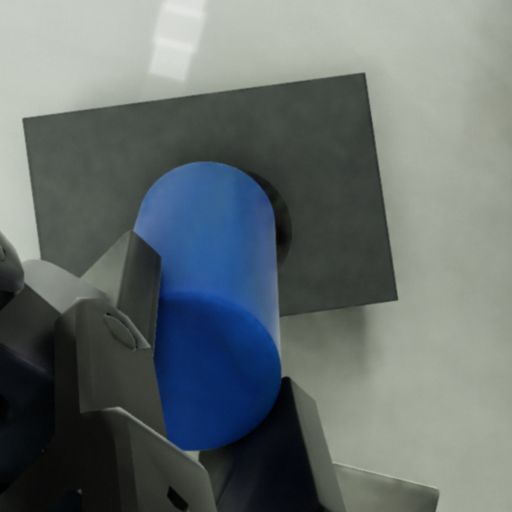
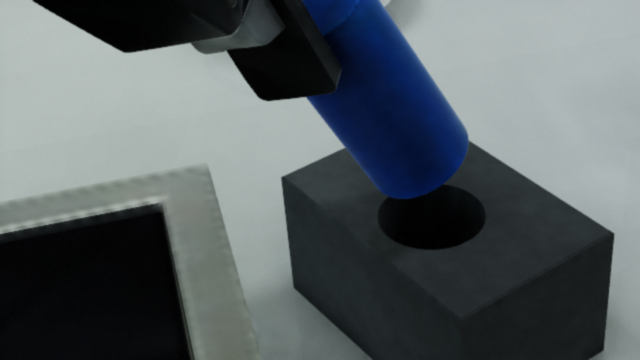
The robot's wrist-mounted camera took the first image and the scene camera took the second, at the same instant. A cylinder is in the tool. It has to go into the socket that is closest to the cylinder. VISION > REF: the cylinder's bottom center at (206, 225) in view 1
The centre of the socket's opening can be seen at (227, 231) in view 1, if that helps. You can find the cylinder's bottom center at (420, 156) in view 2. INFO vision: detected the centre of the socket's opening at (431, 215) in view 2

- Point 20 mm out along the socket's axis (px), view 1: (230, 224)
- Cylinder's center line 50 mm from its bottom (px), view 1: (193, 341)
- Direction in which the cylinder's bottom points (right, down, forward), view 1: [0.03, -0.43, 0.90]
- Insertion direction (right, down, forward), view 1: [-0.02, 0.03, 1.00]
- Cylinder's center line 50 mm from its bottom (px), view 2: (332, 35)
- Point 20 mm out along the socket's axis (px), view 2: (429, 157)
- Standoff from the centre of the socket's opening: 0.0172 m
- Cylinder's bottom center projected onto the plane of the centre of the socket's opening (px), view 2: (421, 206)
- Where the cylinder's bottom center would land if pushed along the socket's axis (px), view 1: (205, 231)
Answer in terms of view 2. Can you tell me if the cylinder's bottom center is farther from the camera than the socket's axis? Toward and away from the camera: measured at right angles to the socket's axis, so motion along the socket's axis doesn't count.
Yes
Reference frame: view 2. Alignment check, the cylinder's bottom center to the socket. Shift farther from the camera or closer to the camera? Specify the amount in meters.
Closer, 0.0044 m
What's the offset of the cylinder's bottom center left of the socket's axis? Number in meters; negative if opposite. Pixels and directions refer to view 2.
0.0026
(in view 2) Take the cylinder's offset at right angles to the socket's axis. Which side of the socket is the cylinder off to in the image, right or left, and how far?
Left, 2.6 mm
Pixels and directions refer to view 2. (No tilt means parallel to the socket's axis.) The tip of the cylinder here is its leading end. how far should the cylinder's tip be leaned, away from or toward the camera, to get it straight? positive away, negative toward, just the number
-12°
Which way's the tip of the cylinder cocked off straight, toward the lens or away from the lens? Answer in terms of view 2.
Away
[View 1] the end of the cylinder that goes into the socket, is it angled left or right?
right
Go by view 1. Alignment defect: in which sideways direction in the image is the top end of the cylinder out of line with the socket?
Left
